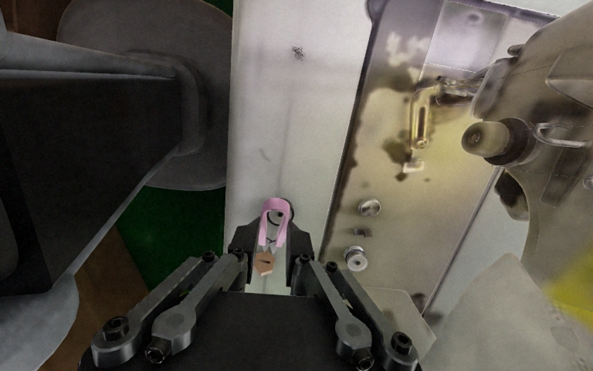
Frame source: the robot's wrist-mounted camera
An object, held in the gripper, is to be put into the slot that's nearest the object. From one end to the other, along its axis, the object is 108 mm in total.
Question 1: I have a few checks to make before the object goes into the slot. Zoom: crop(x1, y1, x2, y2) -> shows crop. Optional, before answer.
crop(220, 200, 320, 300)
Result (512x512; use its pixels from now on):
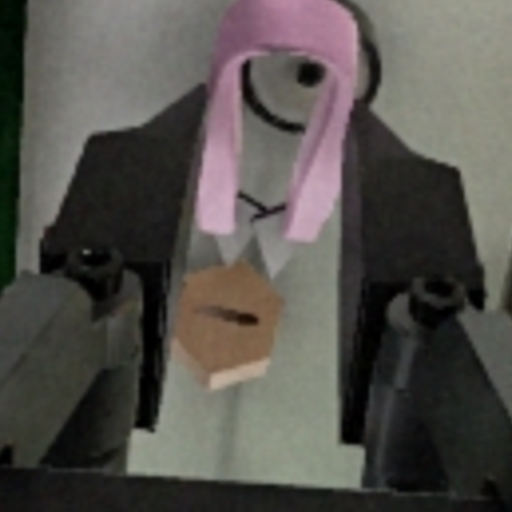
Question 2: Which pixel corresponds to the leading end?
(250, 270)
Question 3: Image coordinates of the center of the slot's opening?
(227, 314)
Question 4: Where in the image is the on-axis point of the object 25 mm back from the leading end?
(257, 229)
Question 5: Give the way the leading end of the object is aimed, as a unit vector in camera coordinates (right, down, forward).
[-0.15, 0.55, 0.82]
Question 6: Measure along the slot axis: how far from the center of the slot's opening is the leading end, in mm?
Can't tell exactly from this far: about 20 to 50 mm. A closer look would settle it.
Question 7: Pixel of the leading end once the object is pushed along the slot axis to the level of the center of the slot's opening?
(238, 319)
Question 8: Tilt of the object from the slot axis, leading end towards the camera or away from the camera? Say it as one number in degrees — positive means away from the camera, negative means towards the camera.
1
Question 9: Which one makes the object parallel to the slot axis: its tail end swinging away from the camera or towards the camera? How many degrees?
1 degree away
